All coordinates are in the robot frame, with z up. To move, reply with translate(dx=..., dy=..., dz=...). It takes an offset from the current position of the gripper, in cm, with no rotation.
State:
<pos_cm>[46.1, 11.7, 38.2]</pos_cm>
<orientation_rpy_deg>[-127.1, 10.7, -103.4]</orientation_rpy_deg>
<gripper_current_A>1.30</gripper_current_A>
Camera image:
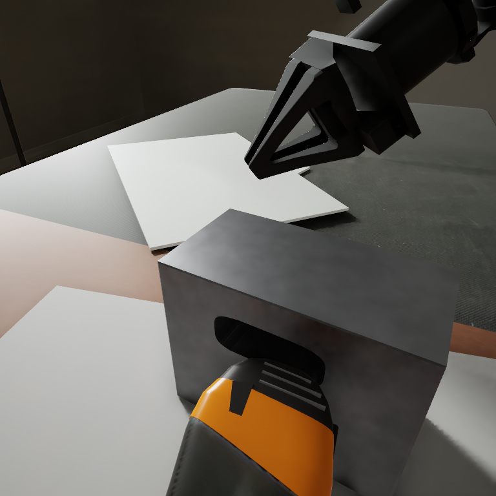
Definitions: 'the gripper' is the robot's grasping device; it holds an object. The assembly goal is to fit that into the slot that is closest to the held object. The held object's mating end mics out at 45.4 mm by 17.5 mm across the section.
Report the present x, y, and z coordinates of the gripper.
[46.1, 11.7, 38.2]
